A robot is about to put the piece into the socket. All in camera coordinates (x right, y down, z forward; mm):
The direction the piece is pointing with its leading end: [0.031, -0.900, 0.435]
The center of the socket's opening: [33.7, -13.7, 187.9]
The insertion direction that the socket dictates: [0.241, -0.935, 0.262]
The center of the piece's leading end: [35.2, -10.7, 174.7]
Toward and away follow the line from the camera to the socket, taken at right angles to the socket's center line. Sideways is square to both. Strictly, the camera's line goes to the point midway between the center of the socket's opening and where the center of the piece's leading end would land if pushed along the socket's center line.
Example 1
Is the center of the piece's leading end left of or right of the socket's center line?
right
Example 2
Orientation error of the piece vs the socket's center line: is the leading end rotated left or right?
left
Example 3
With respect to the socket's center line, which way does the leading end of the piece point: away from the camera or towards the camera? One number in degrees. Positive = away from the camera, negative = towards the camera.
+9
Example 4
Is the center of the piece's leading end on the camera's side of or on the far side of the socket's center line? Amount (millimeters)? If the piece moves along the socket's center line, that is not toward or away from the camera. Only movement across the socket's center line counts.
11.6 mm to the camera's side
